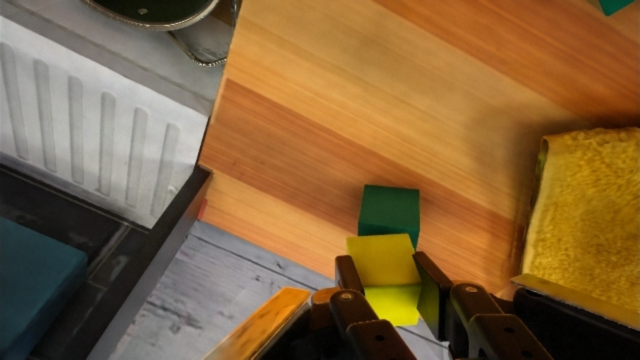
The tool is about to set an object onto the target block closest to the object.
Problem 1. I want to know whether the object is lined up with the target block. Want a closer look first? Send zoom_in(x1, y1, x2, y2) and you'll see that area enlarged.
zoom_in(280, 190, 450, 360)
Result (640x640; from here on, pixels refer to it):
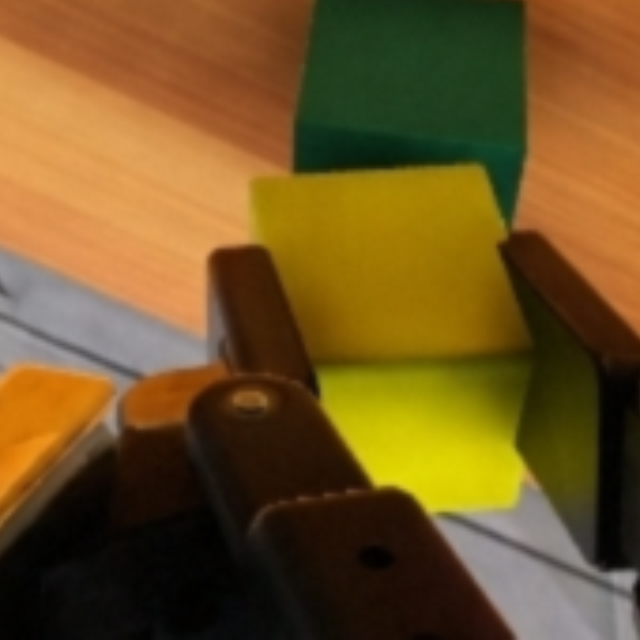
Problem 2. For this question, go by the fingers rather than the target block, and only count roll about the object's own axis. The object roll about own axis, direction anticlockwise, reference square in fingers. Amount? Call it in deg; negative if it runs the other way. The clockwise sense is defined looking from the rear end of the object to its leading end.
+2
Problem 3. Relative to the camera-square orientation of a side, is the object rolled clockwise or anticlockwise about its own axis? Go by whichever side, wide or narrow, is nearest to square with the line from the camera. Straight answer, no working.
Clockwise
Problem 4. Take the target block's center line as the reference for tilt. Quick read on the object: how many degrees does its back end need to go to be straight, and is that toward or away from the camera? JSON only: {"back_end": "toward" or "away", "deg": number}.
{"back_end": "away", "deg": 4}
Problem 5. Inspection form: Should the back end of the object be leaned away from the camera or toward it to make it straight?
The back end should be leaned 4° away from the camera.
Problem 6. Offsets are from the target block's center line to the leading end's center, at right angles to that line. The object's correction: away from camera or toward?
Toward the camera.
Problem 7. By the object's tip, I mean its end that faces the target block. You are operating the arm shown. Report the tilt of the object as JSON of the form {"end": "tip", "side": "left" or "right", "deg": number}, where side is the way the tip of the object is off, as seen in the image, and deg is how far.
{"end": "tip", "side": "left", "deg": 15}
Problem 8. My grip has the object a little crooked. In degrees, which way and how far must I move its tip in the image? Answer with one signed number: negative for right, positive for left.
-15°
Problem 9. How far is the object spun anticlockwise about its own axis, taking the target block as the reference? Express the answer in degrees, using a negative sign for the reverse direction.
0
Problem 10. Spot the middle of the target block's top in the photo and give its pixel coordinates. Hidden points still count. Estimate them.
(400, 211)
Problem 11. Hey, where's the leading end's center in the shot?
(359, 249)
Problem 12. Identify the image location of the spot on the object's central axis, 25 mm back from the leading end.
(398, 411)
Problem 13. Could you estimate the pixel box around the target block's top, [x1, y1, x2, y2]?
[287, 121, 529, 295]
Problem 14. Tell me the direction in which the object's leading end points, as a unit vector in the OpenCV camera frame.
[-0.05, -0.58, 0.81]
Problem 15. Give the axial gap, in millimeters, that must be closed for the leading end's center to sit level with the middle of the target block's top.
6.2 mm
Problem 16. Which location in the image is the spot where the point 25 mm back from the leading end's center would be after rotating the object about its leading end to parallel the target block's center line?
(342, 418)
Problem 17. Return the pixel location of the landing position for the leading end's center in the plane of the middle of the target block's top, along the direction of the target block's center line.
(363, 213)
